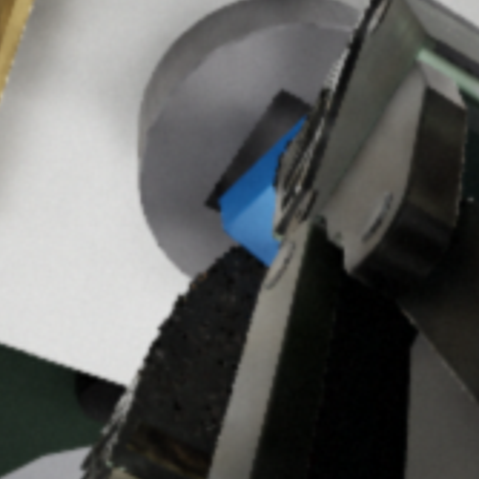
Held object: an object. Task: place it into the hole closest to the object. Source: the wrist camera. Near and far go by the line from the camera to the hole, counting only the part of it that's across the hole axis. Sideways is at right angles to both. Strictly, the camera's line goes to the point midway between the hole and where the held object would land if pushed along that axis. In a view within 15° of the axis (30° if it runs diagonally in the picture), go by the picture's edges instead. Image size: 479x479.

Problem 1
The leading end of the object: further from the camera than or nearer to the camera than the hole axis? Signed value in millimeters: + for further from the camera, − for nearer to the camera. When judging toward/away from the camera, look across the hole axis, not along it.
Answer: +1.5
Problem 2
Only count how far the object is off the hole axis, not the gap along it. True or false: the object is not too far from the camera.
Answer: False
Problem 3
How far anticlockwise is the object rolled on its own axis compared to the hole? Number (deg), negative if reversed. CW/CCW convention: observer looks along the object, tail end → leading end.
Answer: -12
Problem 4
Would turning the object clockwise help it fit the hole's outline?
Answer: No.
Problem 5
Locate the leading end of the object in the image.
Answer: (309, 194)
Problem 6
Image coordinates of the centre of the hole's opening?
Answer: (300, 179)
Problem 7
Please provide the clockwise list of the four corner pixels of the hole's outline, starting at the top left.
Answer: (281, 88), (396, 153), (318, 259), (203, 204)
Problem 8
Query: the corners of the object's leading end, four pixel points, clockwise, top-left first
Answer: (218, 198), (311, 108), (398, 189), (307, 271)
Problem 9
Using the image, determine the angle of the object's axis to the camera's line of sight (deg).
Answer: 28°
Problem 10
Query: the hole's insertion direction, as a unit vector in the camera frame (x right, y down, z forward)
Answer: [-0.14, -0.47, 0.87]
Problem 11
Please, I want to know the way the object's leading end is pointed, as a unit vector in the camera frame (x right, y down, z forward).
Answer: [-0.10, -0.43, 0.90]
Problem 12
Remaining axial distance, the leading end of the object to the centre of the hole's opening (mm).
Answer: 3.8 mm
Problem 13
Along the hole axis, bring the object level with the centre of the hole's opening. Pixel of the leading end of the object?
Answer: (305, 184)
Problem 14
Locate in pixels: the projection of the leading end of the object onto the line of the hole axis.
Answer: (304, 188)
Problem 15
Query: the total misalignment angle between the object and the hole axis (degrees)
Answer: 3°
